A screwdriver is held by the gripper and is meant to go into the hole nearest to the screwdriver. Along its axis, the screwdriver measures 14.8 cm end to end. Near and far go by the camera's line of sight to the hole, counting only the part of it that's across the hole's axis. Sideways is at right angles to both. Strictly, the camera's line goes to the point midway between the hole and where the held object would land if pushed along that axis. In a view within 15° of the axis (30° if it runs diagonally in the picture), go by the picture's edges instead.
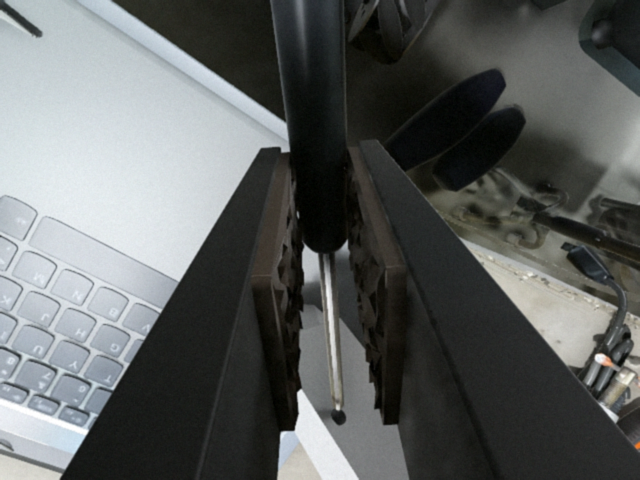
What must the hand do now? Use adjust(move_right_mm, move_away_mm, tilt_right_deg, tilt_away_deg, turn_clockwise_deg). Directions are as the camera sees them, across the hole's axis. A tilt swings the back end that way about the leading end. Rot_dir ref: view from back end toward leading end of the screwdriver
adjust(1.1, -1.6, 20, 18, 0)

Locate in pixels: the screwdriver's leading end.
(338, 411)

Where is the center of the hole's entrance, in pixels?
(338, 416)

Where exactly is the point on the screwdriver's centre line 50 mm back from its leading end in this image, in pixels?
(331, 311)

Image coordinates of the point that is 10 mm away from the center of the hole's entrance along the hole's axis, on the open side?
(351, 401)

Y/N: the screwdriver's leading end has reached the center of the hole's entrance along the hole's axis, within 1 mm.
yes

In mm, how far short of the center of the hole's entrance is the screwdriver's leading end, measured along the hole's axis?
0 mm

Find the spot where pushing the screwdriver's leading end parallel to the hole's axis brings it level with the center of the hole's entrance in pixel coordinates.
(338, 411)

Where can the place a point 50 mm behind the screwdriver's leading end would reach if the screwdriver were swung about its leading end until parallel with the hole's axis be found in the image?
(412, 317)

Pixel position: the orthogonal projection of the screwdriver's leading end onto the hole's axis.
(338, 416)

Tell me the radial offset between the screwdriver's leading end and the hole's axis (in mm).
2 mm

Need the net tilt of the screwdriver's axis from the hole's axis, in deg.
27.0°
